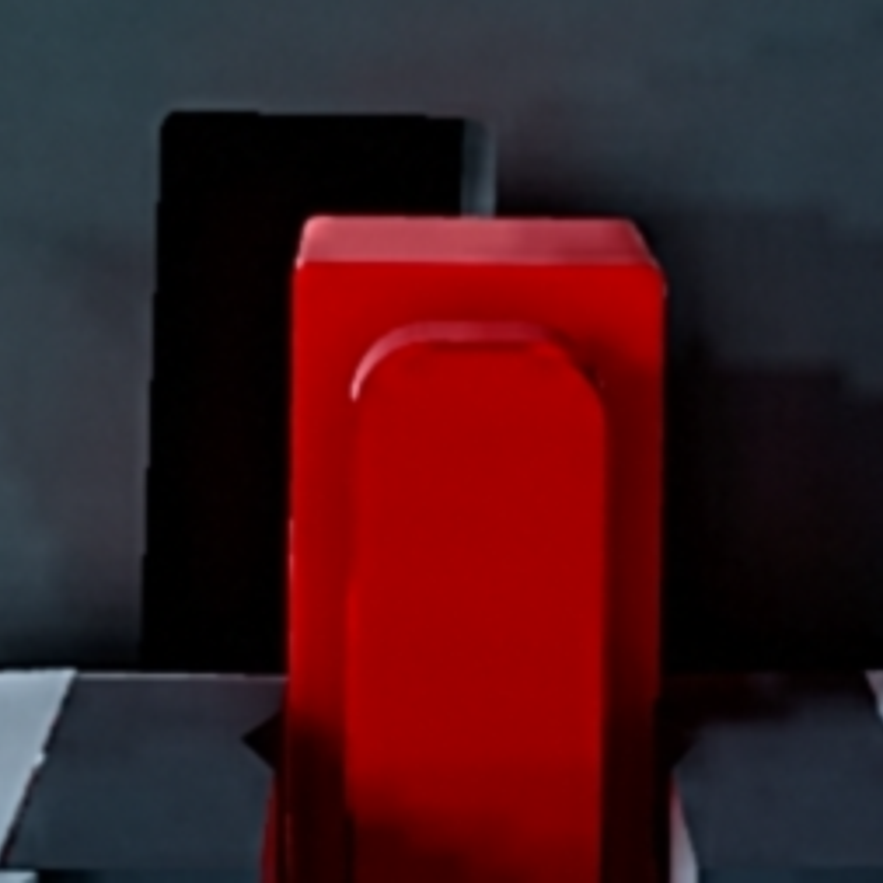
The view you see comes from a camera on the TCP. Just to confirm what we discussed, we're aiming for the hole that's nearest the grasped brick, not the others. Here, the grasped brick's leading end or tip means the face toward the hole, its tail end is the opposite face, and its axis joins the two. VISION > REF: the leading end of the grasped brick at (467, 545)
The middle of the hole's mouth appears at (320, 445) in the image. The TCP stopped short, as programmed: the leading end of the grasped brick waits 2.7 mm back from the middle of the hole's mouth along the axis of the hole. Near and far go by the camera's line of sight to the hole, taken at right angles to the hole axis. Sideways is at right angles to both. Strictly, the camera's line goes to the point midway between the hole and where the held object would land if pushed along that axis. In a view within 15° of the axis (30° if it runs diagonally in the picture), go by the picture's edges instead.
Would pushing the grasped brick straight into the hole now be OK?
No. Tilt the grasped brick's tail end 10° to the right, pivoting on its leading end. Shift the grasped brick 3.6 mm to the left and 7.2 mm nearer to the camera. Then guide it straight in.
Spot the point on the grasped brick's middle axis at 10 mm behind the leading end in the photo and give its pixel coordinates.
(474, 630)
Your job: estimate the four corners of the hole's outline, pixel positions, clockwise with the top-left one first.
(162, 111), (496, 118), (477, 776), (135, 789)
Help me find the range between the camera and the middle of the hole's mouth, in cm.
9.5 cm
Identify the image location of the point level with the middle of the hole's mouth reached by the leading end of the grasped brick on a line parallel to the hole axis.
(455, 529)
